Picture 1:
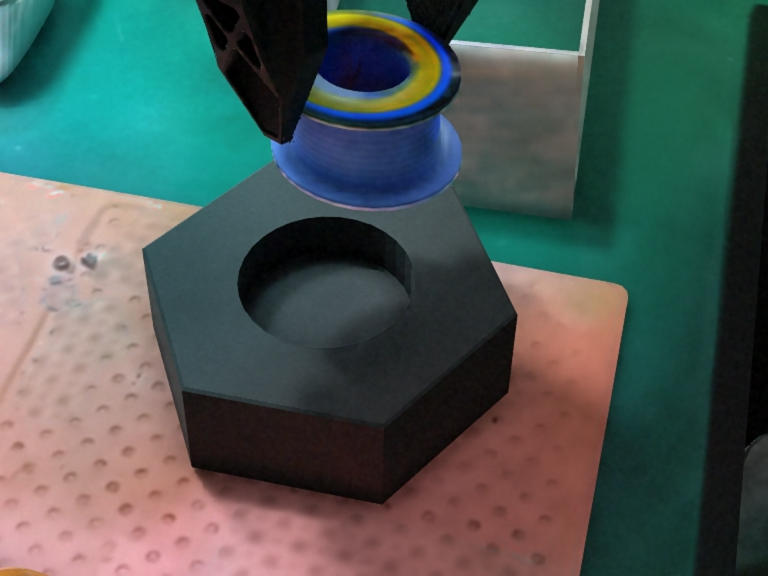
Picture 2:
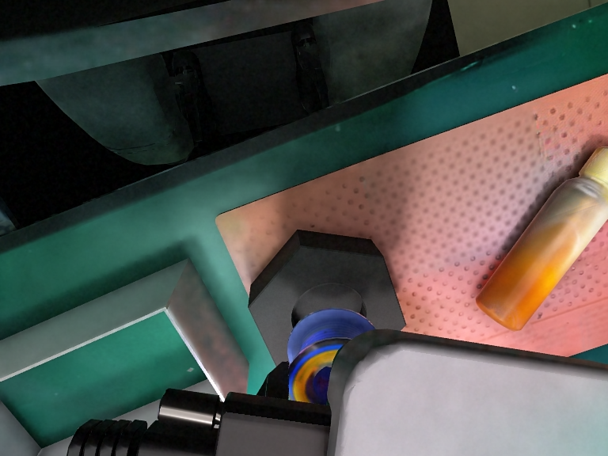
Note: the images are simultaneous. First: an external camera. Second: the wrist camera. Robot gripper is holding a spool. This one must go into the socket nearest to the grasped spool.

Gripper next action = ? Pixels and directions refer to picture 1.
Tilt the spool's tail end 4° to the left and 5° nearer to the camera, pivoting on its leading end. Move the spool 9.6 mm to the left and 1.6 mm further from the camera. Then slide it straight in.
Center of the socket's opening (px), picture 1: (326, 279)
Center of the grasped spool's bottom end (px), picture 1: (366, 149)
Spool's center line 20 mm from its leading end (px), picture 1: (374, 74)
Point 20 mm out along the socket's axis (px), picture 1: (325, 221)
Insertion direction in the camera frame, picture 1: [-0.02, 0.68, 0.73]
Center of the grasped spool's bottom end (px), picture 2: (333, 348)
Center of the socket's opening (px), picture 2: (329, 316)
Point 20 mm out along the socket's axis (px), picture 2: (334, 336)
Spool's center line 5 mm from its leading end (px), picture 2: (334, 354)
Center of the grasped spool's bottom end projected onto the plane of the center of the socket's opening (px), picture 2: (322, 303)
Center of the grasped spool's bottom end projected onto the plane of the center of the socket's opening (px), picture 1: (365, 284)
